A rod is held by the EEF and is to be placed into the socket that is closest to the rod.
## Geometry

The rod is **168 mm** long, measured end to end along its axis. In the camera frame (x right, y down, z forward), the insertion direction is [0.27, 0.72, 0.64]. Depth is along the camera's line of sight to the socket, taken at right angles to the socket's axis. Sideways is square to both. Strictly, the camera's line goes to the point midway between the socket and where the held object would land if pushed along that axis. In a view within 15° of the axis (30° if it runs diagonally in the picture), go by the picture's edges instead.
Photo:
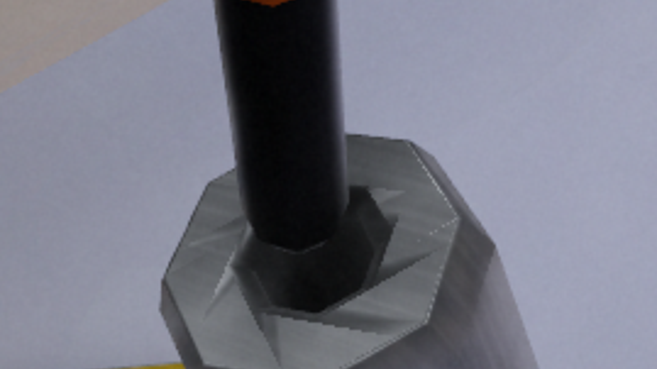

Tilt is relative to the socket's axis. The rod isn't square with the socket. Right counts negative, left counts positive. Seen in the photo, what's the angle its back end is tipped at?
-12°
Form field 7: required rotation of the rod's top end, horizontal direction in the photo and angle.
Left, 12°
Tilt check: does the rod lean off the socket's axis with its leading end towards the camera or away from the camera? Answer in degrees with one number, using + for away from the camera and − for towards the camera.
6
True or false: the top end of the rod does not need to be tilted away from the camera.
False
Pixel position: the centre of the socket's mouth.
[309, 247]
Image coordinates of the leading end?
[297, 229]
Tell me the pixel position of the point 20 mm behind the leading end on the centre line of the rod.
[279, 44]
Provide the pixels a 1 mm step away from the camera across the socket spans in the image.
10.9
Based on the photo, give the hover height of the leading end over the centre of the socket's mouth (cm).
0.2 cm
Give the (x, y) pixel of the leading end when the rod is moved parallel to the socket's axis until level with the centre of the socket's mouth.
[306, 248]
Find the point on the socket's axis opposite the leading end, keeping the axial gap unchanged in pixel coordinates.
[300, 228]
